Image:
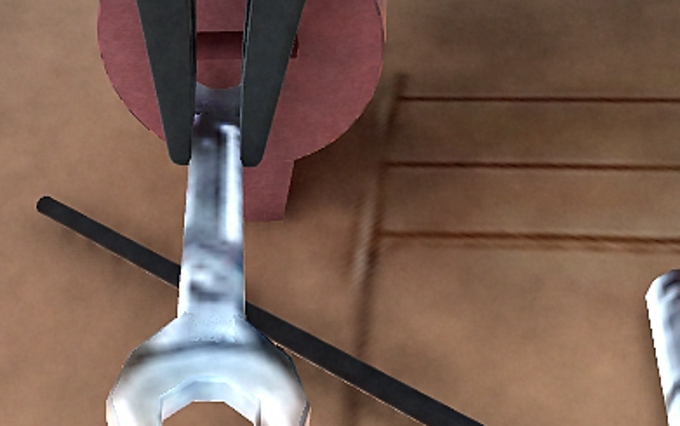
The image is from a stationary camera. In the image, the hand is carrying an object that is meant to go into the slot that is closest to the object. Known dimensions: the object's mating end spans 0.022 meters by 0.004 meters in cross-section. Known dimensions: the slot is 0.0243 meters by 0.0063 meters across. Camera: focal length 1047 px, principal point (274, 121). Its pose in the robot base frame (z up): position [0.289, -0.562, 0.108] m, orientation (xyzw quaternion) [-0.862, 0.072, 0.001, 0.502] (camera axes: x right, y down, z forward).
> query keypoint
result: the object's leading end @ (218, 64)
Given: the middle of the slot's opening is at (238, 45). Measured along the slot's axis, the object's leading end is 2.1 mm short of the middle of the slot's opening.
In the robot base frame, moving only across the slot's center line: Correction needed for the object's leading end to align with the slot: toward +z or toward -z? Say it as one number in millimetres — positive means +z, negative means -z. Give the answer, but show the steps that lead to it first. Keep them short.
Move to the right ≈ 2.6 mm, along [0.90, -0.22, -0.37]
Move further from the camera ≈ -4.6 mm, along [-0.36, 0.09, -0.93]
z: 2.6 × -0.37 + -4.6 × -0.93 = 3.3 mm
Answer: 3.3
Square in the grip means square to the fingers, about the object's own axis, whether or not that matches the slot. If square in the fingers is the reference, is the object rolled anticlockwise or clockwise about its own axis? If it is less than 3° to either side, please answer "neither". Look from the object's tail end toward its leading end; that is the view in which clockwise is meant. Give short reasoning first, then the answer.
Across its leading end, its midline runs from (187, 63) to (250, 66)
Square in the fingers, that would run from (187, 63) to (250, 65)
So it's rolled about 1° clockwise
Answer: neither
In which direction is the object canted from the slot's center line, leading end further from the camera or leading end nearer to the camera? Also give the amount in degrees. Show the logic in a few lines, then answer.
If it were straight, the object would be seen about 29° from end-on
It's seen about 24° from end-on
Its tail end leans 29 - 24 = 5° nearer to the camera, so its leading end points further from the camera
Answer: 5° further
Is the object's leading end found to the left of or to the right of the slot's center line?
Left
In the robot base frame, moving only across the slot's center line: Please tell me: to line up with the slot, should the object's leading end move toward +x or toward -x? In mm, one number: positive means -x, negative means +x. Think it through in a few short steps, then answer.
Move to the right ≈ 2.6 mm, along [0.90, -0.22, -0.37]
Move further from the camera ≈ -4.6 mm, along [-0.36, 0.09, -0.93]
x: 2.6 × 0.9 + -4.6 × -0.36 = 4.0 mm
Answer: -4.0
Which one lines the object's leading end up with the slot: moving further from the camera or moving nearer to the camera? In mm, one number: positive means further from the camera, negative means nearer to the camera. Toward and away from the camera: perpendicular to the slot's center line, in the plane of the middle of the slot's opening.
-4.6
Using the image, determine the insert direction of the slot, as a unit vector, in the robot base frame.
[0.23, 0.97, 0.00]
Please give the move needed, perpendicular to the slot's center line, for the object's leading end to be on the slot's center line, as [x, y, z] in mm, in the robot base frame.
[4.0, -1.0, 3.3]
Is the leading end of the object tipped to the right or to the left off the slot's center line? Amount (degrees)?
7° left
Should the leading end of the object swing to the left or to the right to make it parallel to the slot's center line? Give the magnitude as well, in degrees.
7° right
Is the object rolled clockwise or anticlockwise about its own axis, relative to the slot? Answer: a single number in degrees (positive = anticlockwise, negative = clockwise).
-8
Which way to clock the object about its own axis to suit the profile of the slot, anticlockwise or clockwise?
Anticlockwise
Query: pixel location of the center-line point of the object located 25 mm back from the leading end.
(216, 120)
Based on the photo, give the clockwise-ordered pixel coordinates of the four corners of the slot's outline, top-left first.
(178, 32), (297, 29), (299, 58), (181, 60)
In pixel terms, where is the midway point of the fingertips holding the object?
(215, 156)
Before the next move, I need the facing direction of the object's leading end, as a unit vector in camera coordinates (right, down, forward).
[-0.04, -0.46, 0.89]
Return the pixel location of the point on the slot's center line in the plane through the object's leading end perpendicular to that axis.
(237, 49)
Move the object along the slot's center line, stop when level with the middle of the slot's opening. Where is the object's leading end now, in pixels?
(220, 60)
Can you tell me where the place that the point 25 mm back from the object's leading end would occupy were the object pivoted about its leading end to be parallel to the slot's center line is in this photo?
(197, 127)
